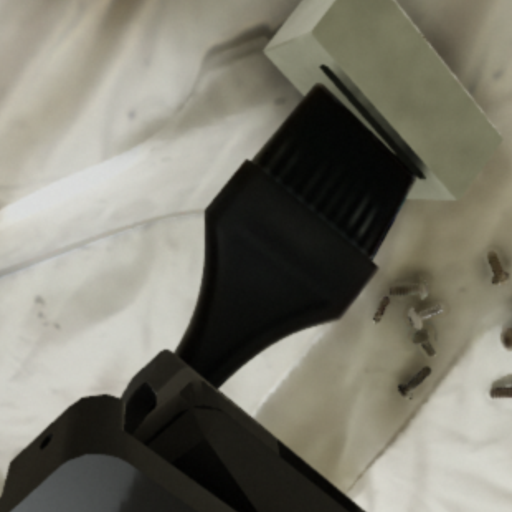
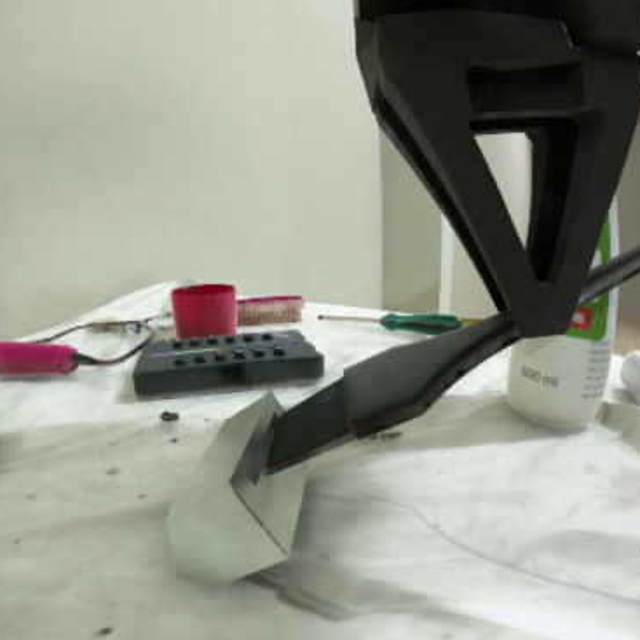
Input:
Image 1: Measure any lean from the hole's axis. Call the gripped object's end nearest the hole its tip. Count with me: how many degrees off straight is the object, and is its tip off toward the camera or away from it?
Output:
6.2 degrees, toward the camera.
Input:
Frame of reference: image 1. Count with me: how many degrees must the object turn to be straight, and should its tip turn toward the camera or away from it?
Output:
6.2 degrees, away from the camera.
